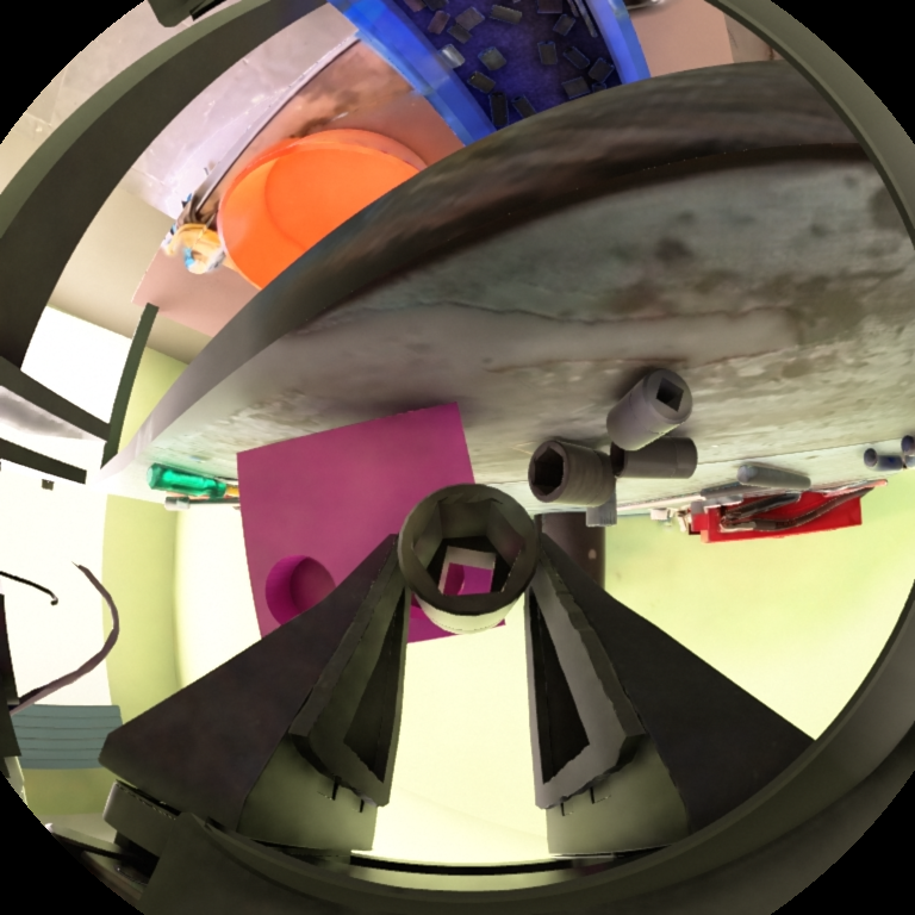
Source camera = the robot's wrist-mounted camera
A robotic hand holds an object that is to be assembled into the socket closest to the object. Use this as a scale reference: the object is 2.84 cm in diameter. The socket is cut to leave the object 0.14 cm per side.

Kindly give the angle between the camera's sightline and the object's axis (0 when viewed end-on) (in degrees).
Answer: 13°
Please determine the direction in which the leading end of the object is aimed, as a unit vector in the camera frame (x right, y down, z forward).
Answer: [0.01, 0.53, 0.85]
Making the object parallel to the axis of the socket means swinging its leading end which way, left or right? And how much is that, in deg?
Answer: Right, 1°
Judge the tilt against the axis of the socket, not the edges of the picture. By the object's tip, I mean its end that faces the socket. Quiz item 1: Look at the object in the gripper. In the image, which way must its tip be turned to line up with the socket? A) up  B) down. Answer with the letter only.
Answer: A
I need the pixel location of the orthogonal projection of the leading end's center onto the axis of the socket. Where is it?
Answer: (410, 583)
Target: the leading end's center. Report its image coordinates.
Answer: (466, 586)
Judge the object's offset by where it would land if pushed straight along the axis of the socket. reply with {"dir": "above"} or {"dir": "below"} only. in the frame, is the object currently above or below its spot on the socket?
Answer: {"dir": "below"}
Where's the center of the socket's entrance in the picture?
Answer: (420, 576)
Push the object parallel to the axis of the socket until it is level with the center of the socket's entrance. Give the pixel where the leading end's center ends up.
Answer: (466, 579)
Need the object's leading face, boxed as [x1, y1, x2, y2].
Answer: [417, 540, 515, 634]
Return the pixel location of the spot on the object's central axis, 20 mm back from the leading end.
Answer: (467, 568)
